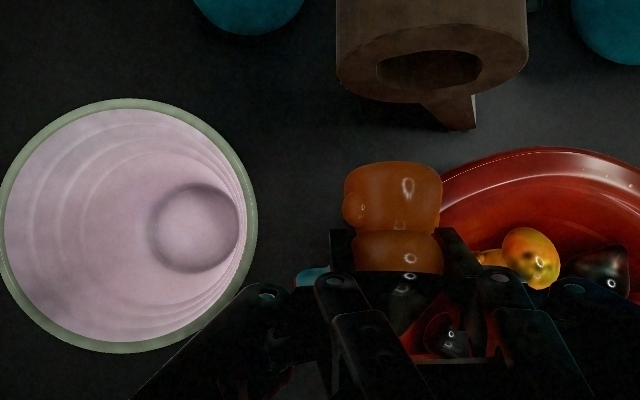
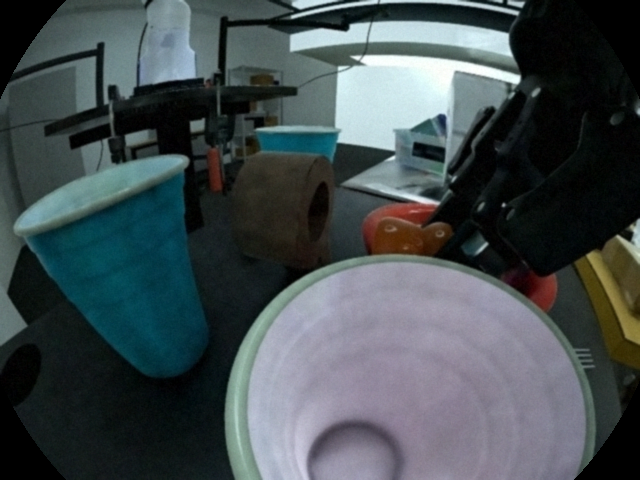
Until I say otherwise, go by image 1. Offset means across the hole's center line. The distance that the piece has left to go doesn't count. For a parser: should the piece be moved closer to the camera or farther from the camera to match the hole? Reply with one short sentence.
It should be moved closer to the camera.
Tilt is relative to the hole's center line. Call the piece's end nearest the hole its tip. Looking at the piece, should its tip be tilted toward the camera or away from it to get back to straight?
toward
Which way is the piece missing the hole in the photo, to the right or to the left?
It's missing it to the left.
